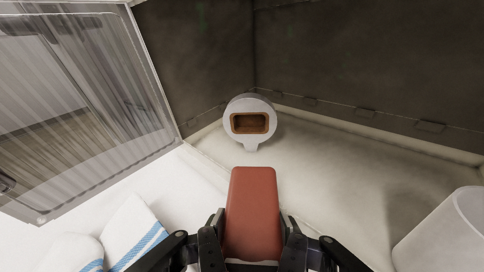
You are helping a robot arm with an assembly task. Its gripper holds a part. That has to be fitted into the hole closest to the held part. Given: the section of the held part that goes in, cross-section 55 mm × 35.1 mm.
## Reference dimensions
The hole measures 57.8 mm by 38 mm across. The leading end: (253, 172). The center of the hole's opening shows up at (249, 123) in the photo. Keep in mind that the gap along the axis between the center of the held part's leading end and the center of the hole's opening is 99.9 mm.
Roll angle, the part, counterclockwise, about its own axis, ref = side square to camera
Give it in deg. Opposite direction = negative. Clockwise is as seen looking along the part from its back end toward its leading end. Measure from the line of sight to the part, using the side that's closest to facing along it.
+3
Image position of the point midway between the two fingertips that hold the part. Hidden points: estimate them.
(251, 214)
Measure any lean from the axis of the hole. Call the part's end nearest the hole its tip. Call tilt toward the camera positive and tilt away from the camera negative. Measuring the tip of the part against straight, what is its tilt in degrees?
+6°
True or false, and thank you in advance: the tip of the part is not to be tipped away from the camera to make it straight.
False
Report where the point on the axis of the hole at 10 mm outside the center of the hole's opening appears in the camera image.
(248, 126)
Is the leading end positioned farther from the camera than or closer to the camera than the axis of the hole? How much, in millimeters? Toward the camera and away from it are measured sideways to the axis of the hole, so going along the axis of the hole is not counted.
9.7 mm farther
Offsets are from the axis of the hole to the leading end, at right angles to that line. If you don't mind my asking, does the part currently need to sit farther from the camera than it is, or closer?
closer
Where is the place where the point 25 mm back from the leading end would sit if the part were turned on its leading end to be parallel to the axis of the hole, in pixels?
(252, 188)
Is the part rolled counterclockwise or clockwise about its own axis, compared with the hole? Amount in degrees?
1° clockwise
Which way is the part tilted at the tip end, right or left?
Left
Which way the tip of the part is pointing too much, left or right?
It points too much to the left.
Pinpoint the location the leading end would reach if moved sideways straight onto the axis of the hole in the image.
(243, 165)
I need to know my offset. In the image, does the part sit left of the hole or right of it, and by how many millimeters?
Right of it, 13.2 mm
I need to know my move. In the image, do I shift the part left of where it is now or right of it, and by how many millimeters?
Left of it, 13.2 mm
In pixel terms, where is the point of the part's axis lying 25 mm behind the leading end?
(253, 190)
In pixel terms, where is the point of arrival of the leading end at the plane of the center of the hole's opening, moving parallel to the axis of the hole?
(256, 128)
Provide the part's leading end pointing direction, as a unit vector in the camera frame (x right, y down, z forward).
[0.08, -0.68, 0.73]
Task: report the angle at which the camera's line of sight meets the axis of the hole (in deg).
32
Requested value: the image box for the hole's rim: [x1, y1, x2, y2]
[232, 114, 265, 132]
